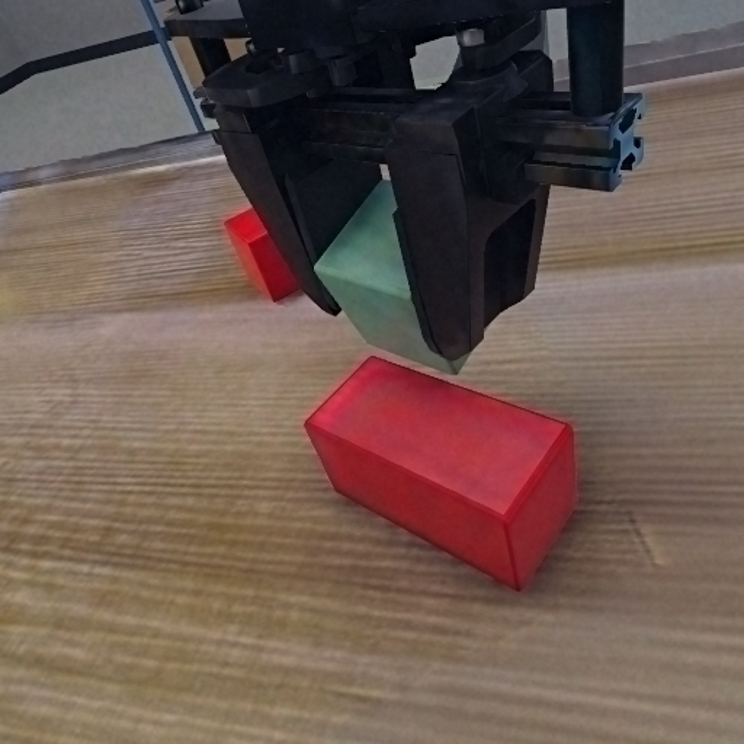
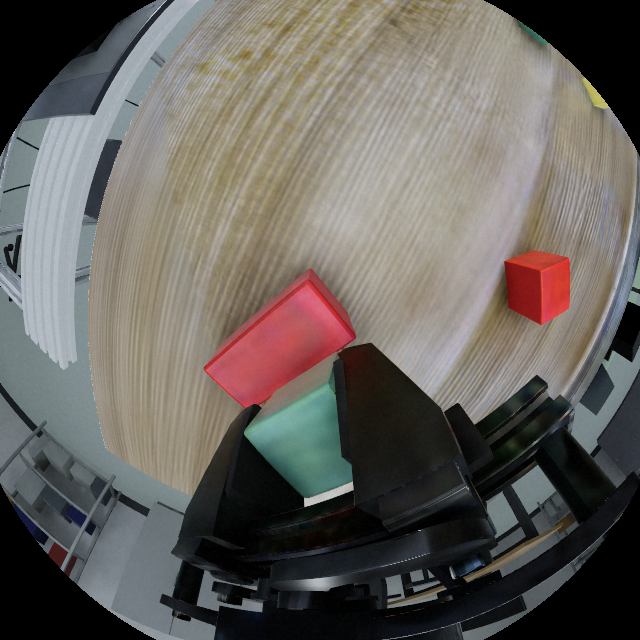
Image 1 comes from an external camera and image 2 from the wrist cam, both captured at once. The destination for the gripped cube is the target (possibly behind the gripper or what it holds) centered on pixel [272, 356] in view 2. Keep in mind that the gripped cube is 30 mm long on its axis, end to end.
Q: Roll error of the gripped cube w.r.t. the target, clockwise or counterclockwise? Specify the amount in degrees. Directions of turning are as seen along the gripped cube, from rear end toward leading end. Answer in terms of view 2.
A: 2 degrees clockwise
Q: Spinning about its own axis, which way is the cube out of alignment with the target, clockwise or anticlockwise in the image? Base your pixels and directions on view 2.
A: It's out clockwise.
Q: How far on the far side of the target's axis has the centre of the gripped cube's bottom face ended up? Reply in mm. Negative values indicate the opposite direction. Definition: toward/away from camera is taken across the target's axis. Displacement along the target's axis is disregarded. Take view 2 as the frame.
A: +9
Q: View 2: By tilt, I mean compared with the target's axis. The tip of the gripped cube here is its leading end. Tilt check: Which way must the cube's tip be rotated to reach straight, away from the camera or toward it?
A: The tip must be rotated 11° toward the camera.
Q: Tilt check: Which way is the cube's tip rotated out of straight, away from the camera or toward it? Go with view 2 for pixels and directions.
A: The tip is rotated 11° away from the camera.
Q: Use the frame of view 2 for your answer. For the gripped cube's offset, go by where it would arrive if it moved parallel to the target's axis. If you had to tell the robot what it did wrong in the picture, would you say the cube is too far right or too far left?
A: I'd say it's too far right.
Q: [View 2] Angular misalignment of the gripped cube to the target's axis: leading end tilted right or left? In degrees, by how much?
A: 10 degrees right
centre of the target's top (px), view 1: (427, 423)
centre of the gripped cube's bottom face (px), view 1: (440, 315)
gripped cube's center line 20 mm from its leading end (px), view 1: (411, 263)
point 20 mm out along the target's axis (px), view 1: (409, 361)
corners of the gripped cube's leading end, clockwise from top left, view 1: (425, 262), (518, 284), (457, 379), (366, 345)
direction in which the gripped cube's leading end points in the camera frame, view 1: [0.41, 0.54, 0.74]
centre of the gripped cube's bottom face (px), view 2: (328, 402)
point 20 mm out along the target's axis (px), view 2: (263, 386)
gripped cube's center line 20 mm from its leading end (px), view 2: (320, 431)
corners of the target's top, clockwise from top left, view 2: (201, 370), (308, 278), (358, 338), (248, 413)
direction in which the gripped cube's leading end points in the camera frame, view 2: [0.14, -0.13, 0.98]
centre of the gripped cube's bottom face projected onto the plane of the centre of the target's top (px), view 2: (327, 382)
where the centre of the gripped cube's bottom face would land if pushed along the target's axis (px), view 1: (448, 354)
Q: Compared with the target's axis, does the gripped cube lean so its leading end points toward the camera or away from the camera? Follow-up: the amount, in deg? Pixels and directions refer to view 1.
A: 11 degrees away
